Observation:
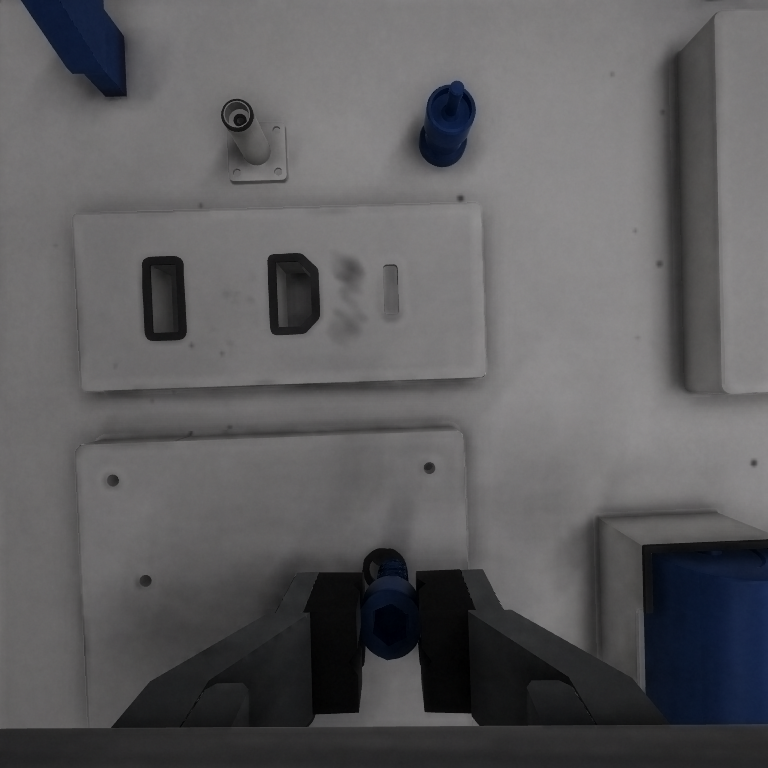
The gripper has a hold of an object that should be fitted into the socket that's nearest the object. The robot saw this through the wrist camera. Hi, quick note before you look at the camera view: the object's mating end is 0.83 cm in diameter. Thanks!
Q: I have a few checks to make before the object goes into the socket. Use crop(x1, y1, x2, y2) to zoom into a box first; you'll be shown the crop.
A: crop(330, 510, 490, 670)
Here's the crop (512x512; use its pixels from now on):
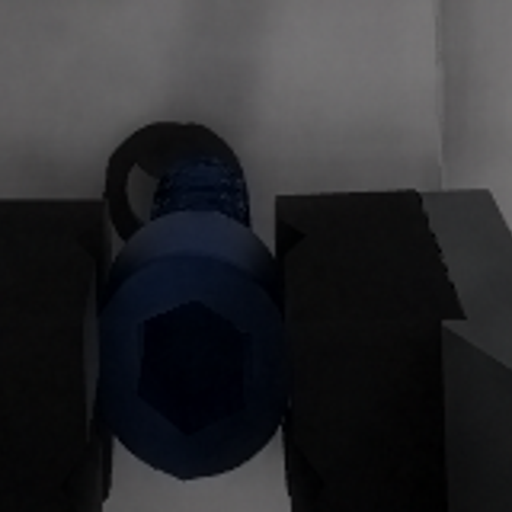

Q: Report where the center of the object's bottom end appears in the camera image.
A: (200, 203)

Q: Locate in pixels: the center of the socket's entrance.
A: (175, 191)

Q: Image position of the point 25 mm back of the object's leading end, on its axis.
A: (193, 336)

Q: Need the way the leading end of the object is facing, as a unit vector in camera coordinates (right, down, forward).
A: [0.04, 0.17, 0.98]

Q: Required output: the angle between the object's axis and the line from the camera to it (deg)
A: 18°

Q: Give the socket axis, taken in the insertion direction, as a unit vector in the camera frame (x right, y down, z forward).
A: [-0.02, -0.02, 1.00]

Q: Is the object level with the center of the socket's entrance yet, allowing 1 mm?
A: No

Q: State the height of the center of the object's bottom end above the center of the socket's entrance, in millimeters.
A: 5 mm

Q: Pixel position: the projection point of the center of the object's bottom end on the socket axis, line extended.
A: (176, 224)

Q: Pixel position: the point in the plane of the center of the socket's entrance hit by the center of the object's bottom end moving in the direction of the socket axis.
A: (198, 171)

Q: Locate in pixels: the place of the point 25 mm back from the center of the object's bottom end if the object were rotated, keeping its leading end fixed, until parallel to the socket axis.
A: (217, 414)

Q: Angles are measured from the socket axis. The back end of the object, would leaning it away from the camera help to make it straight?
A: Yes

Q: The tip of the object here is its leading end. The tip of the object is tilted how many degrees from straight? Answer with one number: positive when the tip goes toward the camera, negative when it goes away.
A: -11°

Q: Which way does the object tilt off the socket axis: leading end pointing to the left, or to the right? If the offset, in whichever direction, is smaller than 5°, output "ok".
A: ok

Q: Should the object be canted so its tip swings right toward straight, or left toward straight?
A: Left

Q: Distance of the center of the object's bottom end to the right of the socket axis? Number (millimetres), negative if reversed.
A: +2

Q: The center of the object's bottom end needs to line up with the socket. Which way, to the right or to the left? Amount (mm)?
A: Left, 2 mm

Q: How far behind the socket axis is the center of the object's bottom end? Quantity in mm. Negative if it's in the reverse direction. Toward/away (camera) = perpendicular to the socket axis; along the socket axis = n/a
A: -2

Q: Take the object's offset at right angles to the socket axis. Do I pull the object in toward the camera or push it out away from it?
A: Push it out away from the camera, 2 mm.
